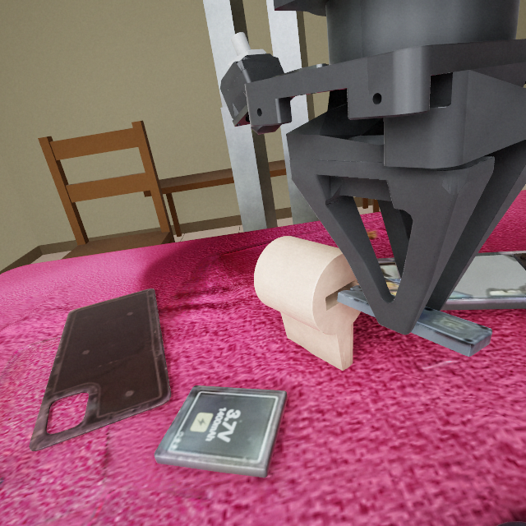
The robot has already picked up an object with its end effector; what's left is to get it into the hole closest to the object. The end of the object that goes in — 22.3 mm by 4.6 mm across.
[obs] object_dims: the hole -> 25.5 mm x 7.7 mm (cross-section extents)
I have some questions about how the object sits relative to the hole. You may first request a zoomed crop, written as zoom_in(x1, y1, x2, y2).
zoom_in(260, 140, 520, 400)
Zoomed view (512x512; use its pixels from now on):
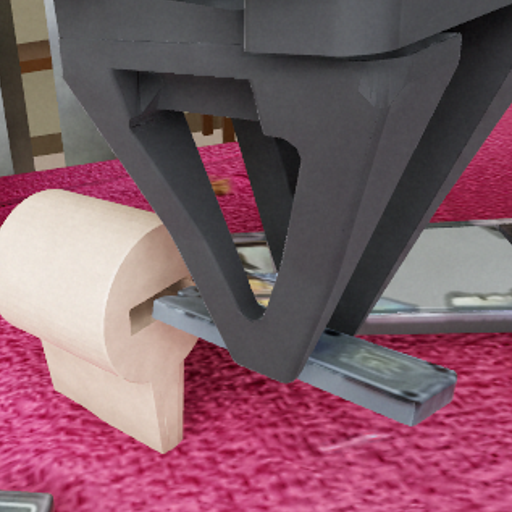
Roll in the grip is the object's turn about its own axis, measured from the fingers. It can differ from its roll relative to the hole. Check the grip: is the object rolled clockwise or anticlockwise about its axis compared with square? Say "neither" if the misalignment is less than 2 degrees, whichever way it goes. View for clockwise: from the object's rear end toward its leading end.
clockwise
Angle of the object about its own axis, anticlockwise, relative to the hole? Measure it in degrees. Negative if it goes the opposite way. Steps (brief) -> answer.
Across its leading end, its midline runs from (172, 306) to (174, 289)
Matched to the hole, that would run from (174, 306) to (173, 290)
So it's rolled about 13° clockwise
Final answer: -13
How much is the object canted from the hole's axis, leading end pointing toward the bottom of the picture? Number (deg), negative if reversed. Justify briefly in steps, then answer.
Leading end at (173, 298)
50 mm back along its center line: (361, 368)
If it were straight, that would be at (362, 365)
The difference has a component of 3.7 px toward the bottom of the picture
At about 4.79 px/mm, that's 3.7 / 4.79 = 0.8 mm
Its rear end leans asin(0.8 / 50) = 1° that way, so its leading end points toward the top of the picture
Final answer: -1
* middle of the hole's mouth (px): (162, 303)
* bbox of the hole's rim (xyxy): [129, 275, 193, 335]
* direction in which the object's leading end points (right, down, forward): [-0.62, -0.24, 0.75]
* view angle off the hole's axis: 54 degrees
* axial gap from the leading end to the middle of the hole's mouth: 4.1 mm
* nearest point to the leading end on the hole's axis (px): (175, 307)
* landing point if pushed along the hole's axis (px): (161, 293)
